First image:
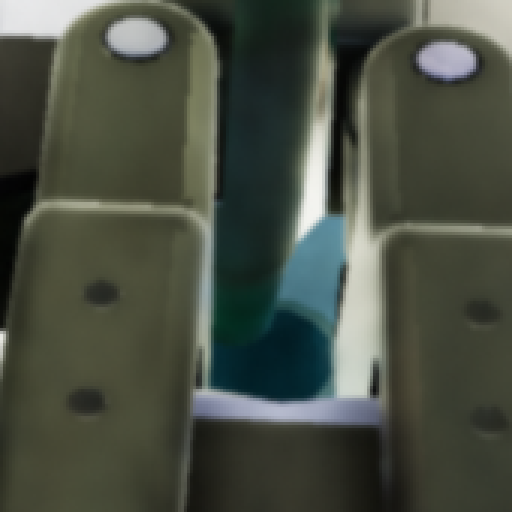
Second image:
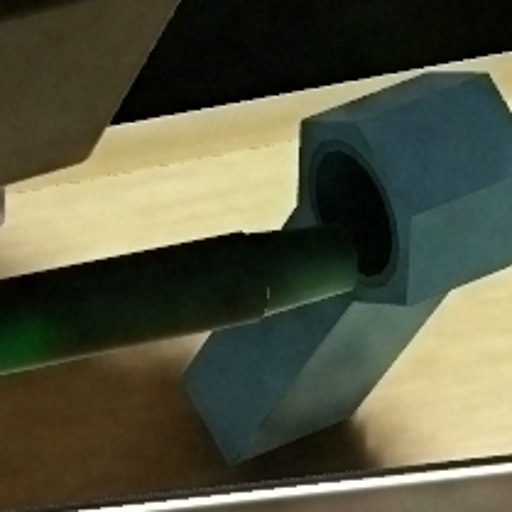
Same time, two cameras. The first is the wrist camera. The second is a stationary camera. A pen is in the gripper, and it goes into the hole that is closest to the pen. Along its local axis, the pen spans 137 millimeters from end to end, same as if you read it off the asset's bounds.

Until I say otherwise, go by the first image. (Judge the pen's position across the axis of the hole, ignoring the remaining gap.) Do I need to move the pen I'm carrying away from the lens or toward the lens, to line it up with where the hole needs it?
I need to move it toward the lens.

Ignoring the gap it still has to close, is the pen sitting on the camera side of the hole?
No

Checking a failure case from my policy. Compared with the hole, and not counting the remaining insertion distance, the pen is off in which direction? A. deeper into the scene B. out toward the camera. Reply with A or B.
A

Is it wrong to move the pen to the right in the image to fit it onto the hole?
No

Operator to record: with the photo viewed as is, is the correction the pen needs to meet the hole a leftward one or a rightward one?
Rightward

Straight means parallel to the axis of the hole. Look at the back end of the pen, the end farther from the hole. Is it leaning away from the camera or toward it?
Toward it

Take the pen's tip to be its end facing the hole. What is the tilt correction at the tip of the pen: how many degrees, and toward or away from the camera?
6° toward the camera

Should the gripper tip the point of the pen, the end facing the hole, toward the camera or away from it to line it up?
Toward the camera

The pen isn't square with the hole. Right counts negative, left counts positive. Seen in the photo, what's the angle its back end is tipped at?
-8°

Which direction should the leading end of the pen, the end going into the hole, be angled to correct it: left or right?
right
